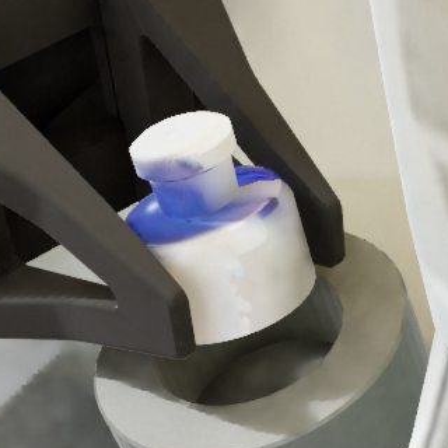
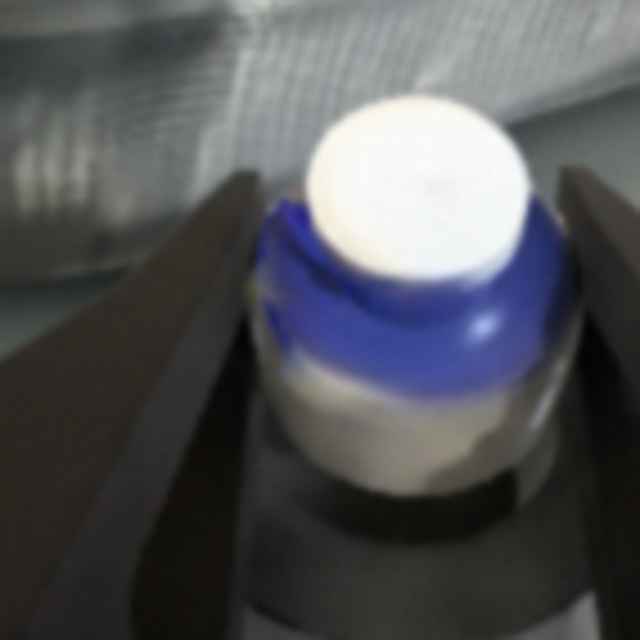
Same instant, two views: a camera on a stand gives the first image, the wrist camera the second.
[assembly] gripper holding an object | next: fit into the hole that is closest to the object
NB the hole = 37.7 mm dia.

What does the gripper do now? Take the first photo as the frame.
Tilt the object's back end 5° left and 10° closer to the camera, pivoting on its lower end. Then slide it straight in.
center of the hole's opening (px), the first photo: (246, 332)
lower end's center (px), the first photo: (230, 295)
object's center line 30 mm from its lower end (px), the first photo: (182, 152)
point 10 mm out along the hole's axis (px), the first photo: (229, 294)
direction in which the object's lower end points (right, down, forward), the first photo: [0.28, 0.85, 0.44]
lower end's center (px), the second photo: (413, 355)
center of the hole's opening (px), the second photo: (400, 397)
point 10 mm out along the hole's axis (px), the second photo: (415, 350)
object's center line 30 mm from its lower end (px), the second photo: (423, 203)
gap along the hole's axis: 9.4 mm
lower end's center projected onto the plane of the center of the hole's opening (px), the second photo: (399, 398)
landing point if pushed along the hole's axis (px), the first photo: (246, 332)
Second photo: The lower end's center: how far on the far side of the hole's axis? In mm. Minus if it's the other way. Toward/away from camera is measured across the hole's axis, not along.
-0.2
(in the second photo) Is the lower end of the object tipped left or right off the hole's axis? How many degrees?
right, 6°
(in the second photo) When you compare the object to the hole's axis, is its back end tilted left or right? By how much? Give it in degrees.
left, 6°
